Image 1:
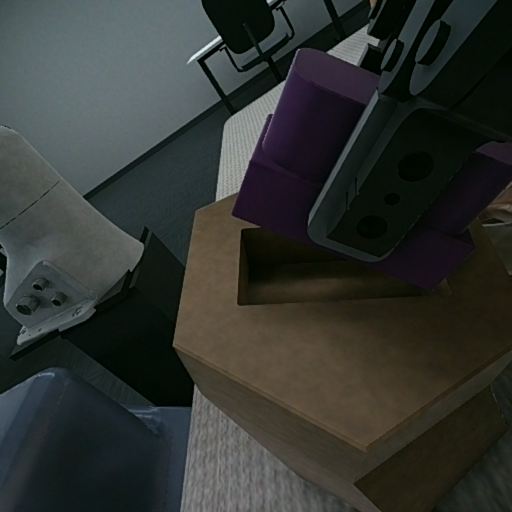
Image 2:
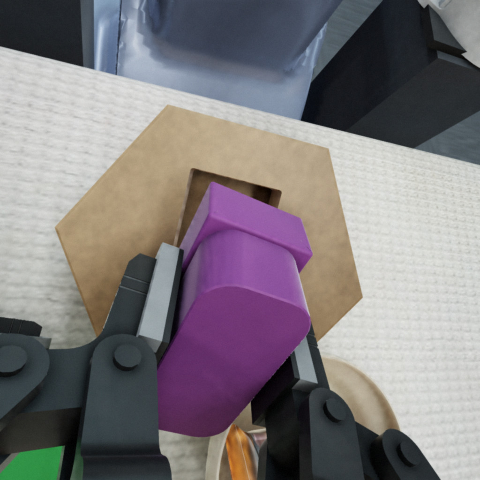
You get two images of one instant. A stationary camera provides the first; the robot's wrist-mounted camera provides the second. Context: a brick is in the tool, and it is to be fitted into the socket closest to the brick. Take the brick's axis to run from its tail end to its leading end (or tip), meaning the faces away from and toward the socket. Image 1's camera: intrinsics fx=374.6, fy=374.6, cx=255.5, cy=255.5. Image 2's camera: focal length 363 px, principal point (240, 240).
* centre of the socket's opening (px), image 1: (334, 257)
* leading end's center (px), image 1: (335, 222)
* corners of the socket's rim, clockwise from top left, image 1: (240, 228), (420, 215), (452, 294), (236, 306)
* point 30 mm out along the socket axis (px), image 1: (339, 190)
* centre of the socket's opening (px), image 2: (216, 264)
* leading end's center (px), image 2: (216, 274)
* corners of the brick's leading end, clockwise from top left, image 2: (211, 180), (303, 219), (220, 342), (144, 321)
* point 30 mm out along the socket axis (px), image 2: (217, 287)
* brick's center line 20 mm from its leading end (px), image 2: (215, 318)
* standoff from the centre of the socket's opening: 17.7 mm
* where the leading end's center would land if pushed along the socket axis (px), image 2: (215, 262)
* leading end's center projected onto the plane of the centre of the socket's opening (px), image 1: (333, 258)
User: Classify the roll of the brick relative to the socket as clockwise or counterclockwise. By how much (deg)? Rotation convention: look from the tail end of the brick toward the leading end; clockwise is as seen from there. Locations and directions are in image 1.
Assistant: 10.3° clockwise
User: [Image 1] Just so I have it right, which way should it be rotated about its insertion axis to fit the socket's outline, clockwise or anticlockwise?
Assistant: Anticlockwise
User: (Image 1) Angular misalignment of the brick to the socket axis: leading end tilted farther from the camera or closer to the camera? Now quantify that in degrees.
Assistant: 8.9° closer
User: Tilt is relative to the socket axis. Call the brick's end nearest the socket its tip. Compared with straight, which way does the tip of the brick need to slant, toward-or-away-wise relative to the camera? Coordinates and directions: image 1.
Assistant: Away from the camera
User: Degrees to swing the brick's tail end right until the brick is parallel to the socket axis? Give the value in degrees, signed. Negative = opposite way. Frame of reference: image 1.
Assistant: -23.4
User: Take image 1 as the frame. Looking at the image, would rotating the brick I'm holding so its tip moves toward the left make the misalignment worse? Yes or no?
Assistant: Yes
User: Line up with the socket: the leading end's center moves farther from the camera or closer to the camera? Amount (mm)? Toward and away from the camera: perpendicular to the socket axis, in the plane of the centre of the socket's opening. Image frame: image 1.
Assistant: 0.4 mm farther
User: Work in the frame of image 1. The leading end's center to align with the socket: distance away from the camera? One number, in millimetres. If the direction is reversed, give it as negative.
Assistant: 0.4
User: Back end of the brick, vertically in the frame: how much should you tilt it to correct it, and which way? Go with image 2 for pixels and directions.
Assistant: 24.8°, up
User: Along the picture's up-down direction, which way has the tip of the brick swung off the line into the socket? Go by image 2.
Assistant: Upward
